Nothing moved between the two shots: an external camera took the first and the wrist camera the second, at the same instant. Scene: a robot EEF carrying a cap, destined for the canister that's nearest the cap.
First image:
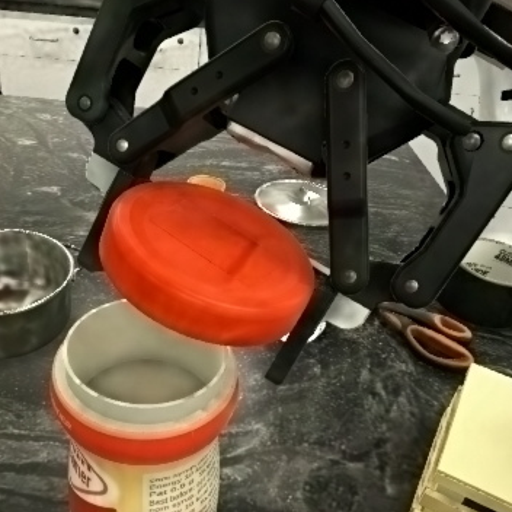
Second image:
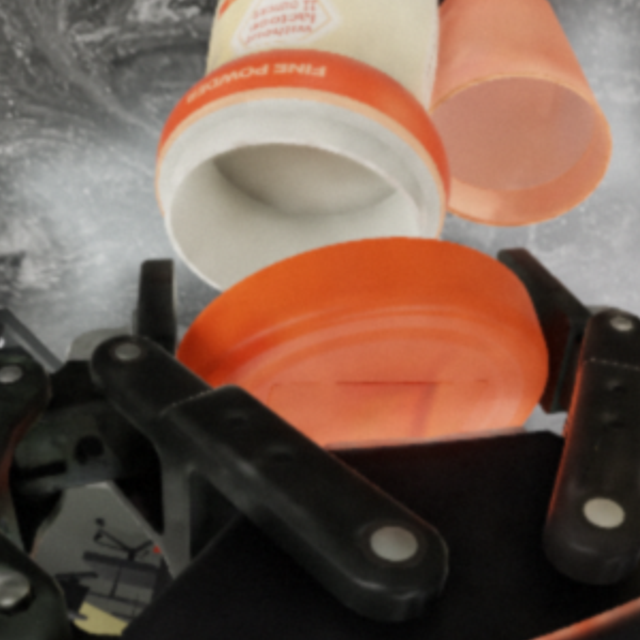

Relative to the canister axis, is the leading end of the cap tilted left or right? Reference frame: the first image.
Left
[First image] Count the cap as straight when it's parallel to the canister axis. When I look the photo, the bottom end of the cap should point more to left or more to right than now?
right
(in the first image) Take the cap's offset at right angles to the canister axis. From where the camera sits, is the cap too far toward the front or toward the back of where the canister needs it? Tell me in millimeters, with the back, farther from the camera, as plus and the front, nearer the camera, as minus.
-1.5 mm
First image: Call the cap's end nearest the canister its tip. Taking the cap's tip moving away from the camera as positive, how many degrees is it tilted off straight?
2°
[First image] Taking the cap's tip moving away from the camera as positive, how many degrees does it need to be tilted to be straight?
-2°
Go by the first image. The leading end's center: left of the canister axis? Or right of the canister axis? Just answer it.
Right
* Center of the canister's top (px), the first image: (147, 346)
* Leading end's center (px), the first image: (204, 270)
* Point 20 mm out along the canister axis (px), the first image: (147, 305)
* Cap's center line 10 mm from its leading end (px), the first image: (214, 247)
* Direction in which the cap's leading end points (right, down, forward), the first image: [-0.34, 0.71, 0.62]
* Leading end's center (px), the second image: (357, 366)
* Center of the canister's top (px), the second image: (292, 237)
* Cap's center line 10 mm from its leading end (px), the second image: (365, 408)
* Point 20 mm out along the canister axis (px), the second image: (280, 304)
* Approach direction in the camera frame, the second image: [0.22, -0.72, 0.66]
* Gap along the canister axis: 37.9 mm
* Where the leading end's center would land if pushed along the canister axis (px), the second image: (371, 228)
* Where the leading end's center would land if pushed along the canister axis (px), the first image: (197, 351)
